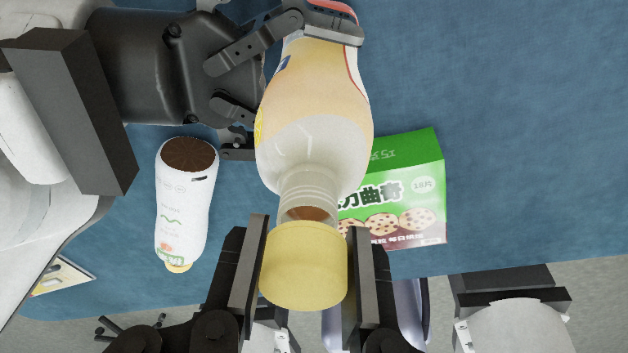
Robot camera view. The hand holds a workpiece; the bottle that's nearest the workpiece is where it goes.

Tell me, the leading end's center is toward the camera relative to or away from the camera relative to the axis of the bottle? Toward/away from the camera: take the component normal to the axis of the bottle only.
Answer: toward

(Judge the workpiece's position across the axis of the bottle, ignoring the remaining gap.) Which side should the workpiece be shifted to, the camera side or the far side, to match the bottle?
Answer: The far side, 5.0 mm.

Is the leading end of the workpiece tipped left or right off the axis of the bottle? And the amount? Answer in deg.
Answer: 0°

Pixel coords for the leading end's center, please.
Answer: (306, 246)

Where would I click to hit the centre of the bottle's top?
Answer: (307, 224)

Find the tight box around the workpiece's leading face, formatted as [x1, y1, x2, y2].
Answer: [265, 219, 346, 268]

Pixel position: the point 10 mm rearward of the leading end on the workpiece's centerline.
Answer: (304, 269)

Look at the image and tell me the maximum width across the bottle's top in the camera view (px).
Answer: 62

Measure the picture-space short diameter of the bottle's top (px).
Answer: 39

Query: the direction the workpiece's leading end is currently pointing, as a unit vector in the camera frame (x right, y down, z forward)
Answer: [0.05, -0.68, 0.73]

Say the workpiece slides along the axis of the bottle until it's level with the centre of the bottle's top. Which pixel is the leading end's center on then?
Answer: (308, 216)

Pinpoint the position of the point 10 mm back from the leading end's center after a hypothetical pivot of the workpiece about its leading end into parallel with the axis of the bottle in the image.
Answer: (304, 269)
